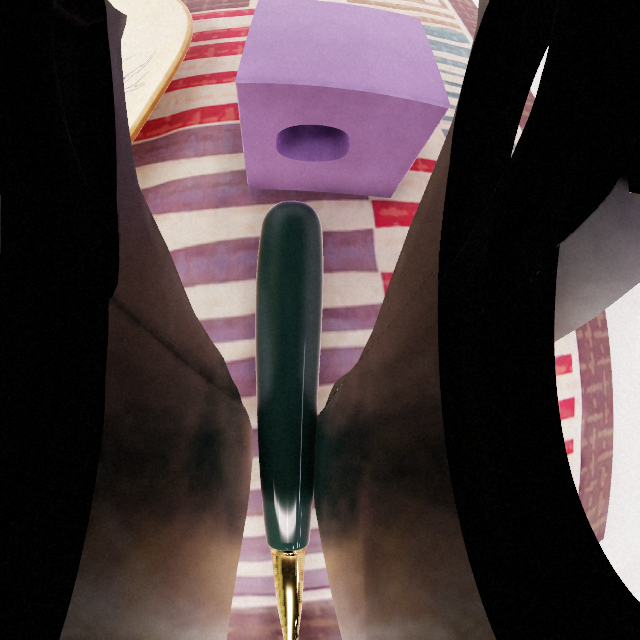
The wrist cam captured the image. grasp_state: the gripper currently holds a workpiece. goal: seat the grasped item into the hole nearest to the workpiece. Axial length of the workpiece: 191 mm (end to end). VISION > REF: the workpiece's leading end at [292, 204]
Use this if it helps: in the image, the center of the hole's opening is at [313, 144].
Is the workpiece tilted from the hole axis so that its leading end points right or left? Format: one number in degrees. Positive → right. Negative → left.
0

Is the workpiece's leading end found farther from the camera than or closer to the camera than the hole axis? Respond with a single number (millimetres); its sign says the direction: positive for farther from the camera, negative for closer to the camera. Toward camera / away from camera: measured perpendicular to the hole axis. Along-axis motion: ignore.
0

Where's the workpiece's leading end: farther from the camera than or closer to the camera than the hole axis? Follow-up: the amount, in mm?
0 mm
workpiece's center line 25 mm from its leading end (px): [289, 299]
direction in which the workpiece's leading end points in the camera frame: [0.01, -0.99, 0.16]
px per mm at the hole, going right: 3.6
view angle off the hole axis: 51°
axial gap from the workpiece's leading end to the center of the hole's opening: 20 mm
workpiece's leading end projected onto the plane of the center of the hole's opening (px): [295, 144]
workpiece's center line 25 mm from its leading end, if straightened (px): [289, 299]
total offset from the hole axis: 5 mm
